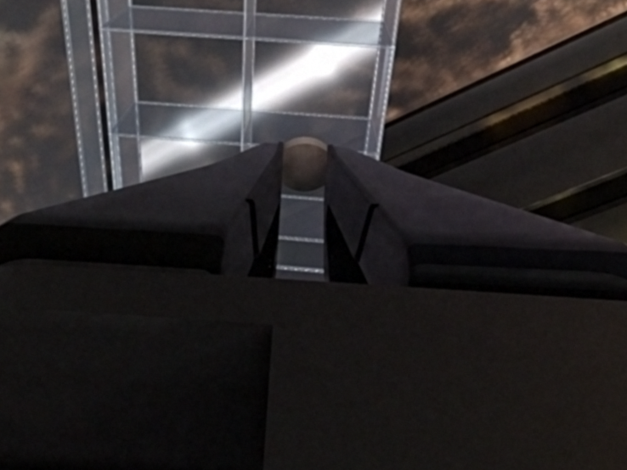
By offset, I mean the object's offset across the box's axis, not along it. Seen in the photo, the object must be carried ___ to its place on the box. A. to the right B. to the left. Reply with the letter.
A
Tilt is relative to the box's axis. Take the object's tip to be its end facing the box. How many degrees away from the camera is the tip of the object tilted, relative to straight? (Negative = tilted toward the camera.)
-7°
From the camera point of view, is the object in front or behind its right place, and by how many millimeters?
Behind, 9.0 mm
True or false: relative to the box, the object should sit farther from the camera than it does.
False
